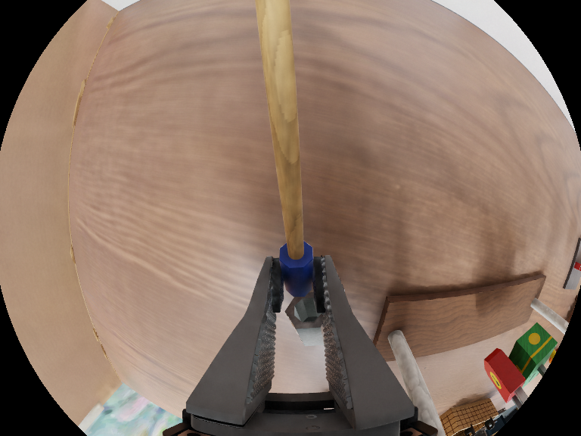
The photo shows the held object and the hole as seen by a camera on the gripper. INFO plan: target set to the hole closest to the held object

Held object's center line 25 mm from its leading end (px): (297, 265)
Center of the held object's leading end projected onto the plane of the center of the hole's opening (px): (302, 295)
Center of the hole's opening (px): (307, 309)
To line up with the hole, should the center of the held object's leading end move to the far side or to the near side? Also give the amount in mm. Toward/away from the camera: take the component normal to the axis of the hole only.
11 mm to the near side
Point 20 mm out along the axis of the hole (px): (303, 294)
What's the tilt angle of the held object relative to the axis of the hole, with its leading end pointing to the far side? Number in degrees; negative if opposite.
9
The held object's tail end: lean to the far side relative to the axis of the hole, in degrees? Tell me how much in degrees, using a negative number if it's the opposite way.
-9
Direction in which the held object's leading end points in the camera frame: [0.07, 0.67, 0.74]
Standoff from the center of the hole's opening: 13 mm
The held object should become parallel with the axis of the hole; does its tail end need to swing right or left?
Left
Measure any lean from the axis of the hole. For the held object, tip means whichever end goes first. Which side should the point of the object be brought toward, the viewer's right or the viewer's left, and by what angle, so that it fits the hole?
The viewer's right, 5°
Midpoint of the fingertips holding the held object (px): (297, 263)
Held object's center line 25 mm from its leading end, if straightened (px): (291, 259)
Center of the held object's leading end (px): (298, 285)
